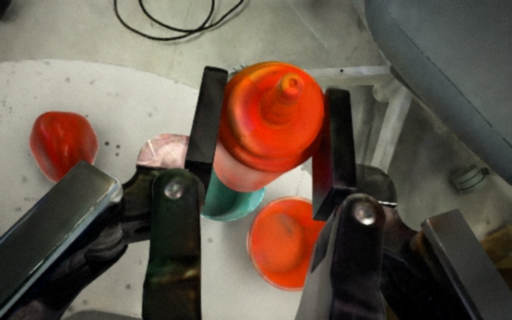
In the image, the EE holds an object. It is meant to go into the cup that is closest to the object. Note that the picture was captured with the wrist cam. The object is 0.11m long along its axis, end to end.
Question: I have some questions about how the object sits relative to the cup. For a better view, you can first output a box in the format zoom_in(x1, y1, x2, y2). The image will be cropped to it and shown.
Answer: zoom_in(160, 10, 450, 300)
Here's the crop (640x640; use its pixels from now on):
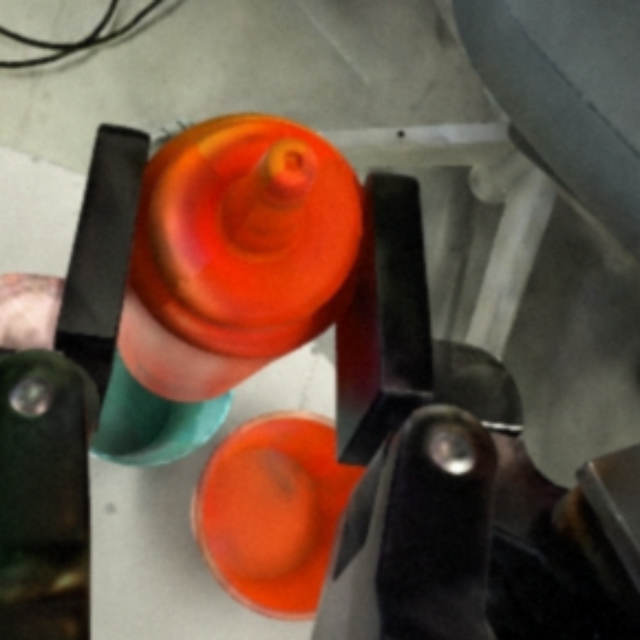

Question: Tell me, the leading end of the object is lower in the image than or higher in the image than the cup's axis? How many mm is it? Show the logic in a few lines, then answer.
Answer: Lower end at [189, 328], cup at [142, 371]
Gap along the axis ≈ 22.9 mm
Pushed straight in, it lands at [172, 346]
Its miss has a component of 26.6 px toward the top of the picture
Scale that way ≈ 3.89 px/mm
Offset = 26.6 / 3.89 = 6.8 mm
So: higher, 6.8 mm

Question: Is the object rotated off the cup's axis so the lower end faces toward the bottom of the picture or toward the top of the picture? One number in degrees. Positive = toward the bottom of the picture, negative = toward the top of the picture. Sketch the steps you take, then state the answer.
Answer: Lower end at [189, 328]
50 mm back along its center line: [220, 305]
If it were straight, that would be at [243, 272]
The difference has a component of 33.7 px toward the bottom of the picture
At about 5.52 px/mm, that's 33.7 / 5.52 = 6.1 mm
Its back end leans asin(6.1 / 50) = 7° that way, so its lower end points toward the top of the picture
So: -7

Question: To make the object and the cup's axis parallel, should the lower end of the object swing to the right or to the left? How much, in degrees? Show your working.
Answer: Lower end at [189, 328]
50 mm back along its center line: [220, 305]
If it were straight, that would be at [243, 272]
The difference has a component of 21.9 px to the left
At about 5.54 px/mm, that's 21.9 / 5.54 = 4.0 mm
Its back end leans asin(4.0 / 50) = 5° that way, so its lower end points to the right
So: left, 5°

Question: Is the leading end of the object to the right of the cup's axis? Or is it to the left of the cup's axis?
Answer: right

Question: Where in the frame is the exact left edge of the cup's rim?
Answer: [48, 368]

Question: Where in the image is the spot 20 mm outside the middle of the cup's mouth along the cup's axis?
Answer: [154, 358]

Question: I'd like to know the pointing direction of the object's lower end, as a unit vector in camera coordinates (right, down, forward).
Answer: [-0.13, 0.08, 0.99]

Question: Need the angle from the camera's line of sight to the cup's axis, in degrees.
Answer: 12°

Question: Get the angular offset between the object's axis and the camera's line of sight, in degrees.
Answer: 8°

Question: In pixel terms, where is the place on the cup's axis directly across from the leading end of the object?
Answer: [155, 356]
